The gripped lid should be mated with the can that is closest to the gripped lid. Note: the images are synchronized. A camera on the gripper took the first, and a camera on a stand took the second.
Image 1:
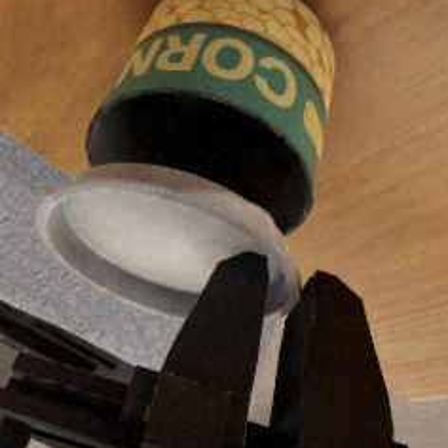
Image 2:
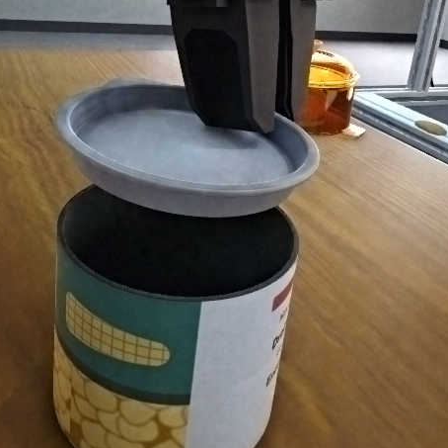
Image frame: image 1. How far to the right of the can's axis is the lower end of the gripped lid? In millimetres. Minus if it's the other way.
0
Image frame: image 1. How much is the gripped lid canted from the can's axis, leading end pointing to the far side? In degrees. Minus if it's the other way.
-4
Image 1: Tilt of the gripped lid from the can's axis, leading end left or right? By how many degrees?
left, 1°
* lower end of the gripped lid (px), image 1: (173, 235)
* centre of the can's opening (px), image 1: (195, 178)
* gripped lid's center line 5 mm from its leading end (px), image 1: (168, 253)
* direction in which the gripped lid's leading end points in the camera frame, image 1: [0.25, -0.75, 0.62]
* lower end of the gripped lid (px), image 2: (185, 154)
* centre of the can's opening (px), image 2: (180, 221)
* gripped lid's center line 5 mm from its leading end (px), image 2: (188, 137)
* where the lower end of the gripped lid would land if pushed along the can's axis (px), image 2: (178, 221)
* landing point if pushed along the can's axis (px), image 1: (194, 177)
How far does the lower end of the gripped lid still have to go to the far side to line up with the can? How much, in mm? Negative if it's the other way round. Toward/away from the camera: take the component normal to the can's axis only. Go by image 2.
0
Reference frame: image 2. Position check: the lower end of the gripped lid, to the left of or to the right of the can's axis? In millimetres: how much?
0 mm
